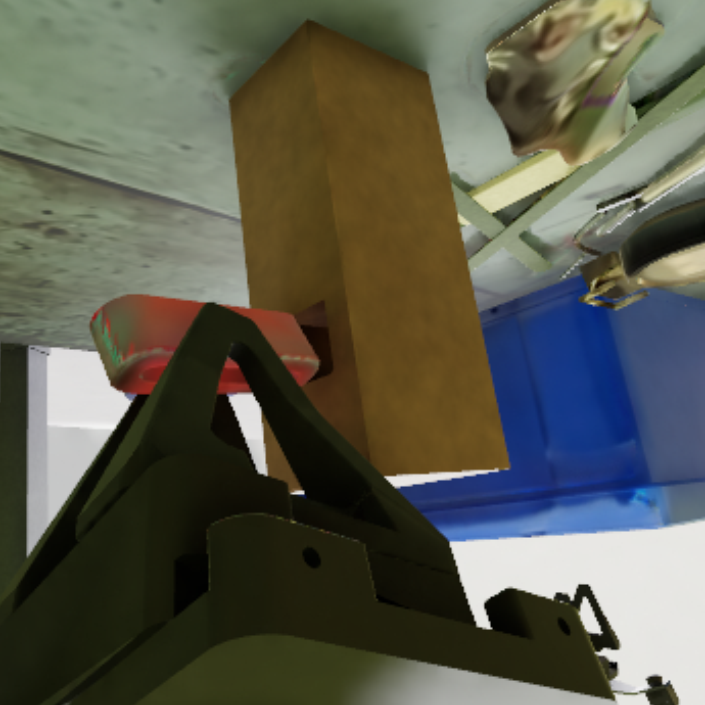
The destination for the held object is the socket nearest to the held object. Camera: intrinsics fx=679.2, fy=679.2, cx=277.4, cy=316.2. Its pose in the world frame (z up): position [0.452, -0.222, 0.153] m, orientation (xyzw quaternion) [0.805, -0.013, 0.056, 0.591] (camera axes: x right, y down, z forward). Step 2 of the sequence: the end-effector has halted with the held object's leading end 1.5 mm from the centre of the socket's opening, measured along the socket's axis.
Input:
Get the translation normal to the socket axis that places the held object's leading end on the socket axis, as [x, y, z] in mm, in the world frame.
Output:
[0.4, 0.6, -2.7]

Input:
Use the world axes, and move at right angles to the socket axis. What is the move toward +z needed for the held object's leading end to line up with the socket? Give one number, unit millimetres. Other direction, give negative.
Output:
-3

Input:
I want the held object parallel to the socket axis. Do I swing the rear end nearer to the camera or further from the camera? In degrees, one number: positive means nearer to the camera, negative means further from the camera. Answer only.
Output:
-9

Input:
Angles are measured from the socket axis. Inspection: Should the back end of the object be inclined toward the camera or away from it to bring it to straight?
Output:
The back end should be inclined 9° away from the camera.

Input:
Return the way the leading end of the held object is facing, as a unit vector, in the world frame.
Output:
[0.74, -0.67, -0.06]

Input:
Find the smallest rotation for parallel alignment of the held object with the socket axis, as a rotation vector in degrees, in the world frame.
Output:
[-2, -3, 9]

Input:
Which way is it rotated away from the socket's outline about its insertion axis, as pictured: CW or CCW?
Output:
CCW
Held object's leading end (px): (300, 355)
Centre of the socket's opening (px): (305, 346)
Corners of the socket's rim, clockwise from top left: (279, 322), (324, 299), (334, 372), (287, 390)
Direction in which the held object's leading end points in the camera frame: [0.70, 0.08, 0.71]
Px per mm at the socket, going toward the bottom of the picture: 3.4
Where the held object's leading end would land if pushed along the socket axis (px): (304, 355)
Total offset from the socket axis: 3 mm
